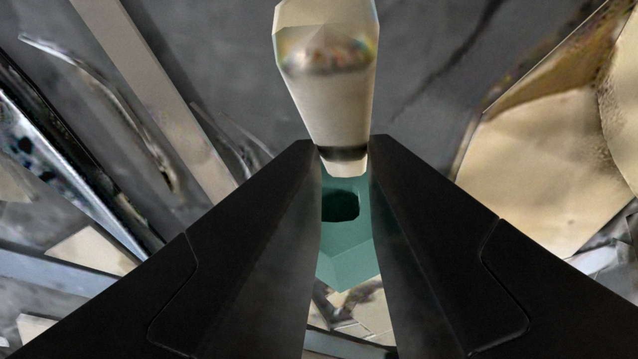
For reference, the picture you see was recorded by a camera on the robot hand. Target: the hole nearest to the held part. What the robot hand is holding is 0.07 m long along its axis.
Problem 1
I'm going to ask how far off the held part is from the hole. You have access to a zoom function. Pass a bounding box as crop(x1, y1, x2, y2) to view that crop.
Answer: crop(230, 30, 500, 300)
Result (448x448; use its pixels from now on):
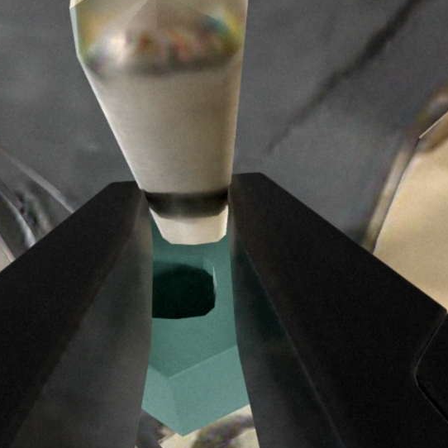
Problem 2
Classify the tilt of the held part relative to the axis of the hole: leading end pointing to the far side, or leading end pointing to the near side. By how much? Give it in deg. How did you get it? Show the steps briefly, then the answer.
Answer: If it were straight, the held part would be seen about 30° from end-on
It's seen about 11° from end-on
Its rear end leans 30 - 11 = 19° to the near side, so its leading end points to the far side
Answer: Far side, 19°
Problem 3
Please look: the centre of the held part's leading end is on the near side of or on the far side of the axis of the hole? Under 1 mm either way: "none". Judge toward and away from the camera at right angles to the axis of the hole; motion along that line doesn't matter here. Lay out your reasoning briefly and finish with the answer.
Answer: Leading end at x=193, y=218, hole at x=176, y=286
Gap along the axis ≈ 5.8 mm
Pushed straight in, it lands at x=194, y=235
Its miss has a component of 48.7 px to the far side
Scale that way ≈ 5.42 px/mm
Offset = 48.7 / 5.42 = 9.0 mm
Answer: Far side
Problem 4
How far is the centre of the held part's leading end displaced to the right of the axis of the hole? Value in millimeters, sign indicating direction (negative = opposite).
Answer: 4.0
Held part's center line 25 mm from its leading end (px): x=187, y=180
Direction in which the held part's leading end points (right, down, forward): [0.10, 0.14, 0.98]
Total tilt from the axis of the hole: 19°
